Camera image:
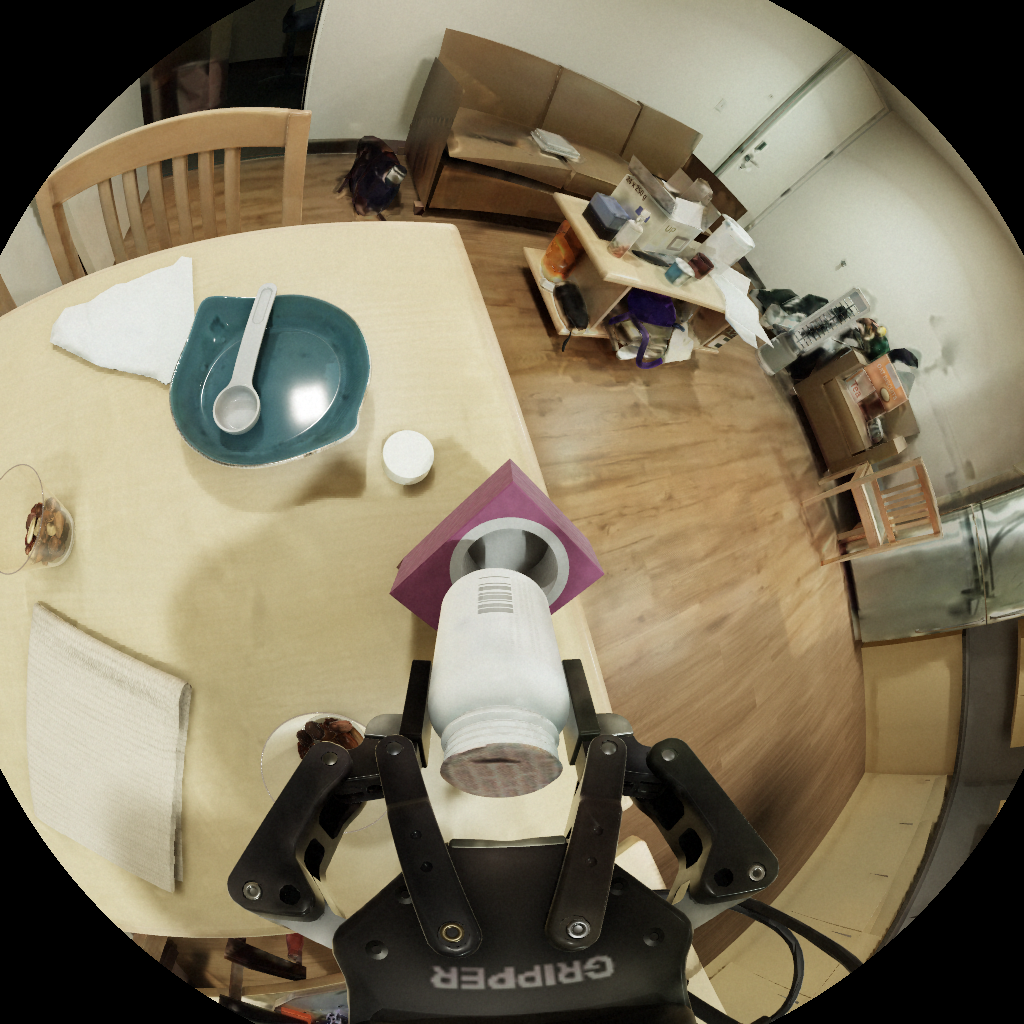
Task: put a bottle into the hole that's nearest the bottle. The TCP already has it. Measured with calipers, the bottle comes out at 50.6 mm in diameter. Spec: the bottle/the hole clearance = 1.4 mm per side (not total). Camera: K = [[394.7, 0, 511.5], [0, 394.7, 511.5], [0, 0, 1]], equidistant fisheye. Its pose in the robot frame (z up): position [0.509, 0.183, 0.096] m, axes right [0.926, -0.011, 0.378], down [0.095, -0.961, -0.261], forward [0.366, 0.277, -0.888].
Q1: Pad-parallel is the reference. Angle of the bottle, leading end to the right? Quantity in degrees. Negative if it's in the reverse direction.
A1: 0
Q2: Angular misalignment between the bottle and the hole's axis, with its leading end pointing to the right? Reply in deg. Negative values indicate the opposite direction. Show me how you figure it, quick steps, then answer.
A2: Leading end at [495, 610]
50 mm back along its center line: [497, 689]
If it were straight, that would be at [495, 689]
The difference has a component of 2.2 px to the right
At about 2.68 px/mm, that's 2.2 / 2.68 = 0.8 mm
Its back end leans asin(0.8 / 50) = 1° that way, so its leading end points to the left
Answer: -1
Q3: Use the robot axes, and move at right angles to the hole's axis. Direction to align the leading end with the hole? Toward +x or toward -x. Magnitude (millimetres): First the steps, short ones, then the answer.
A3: Move to the right ≈ 8.1 mm, along [0.93, 0.03, 0.36]
Move further from the camera ≈ -0.1 mm, along [0.24, -0.78, -0.58]
x: 8.1 × 0.93 + -0.1 × 0.24 = 7.5 mm
Answer: +x, 7.5 mm
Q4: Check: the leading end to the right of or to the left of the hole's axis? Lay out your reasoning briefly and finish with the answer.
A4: Leading end at [495, 610], hole at [509, 572]
Gap along the axis ≈ 34.4 mm
Pushed straight in, it lands at [494, 573]
Its miss has a component of 14.8 px to the left
Scale that way ≈ 1.82 px/mm
Offset = 14.8 / 1.82 = 8.1 mm
Answer: Left
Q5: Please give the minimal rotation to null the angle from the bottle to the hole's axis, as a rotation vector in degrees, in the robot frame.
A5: [0, -1, -1]
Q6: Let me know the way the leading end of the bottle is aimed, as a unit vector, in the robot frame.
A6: [0.25, 0.63, -0.74]
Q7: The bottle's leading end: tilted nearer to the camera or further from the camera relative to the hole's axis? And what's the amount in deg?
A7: 0°
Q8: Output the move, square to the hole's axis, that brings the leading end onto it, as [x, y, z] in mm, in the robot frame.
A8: [7.6, 0.3, 3.0]
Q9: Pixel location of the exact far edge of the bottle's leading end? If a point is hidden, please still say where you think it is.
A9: [497, 648]
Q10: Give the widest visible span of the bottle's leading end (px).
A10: 103 px
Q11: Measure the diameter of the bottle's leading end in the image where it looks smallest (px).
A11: 82 px
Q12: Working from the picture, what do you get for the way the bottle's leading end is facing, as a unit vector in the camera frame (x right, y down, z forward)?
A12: [-0.06, -0.39, 0.92]
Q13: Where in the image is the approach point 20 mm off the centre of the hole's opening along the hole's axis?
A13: [511, 593]
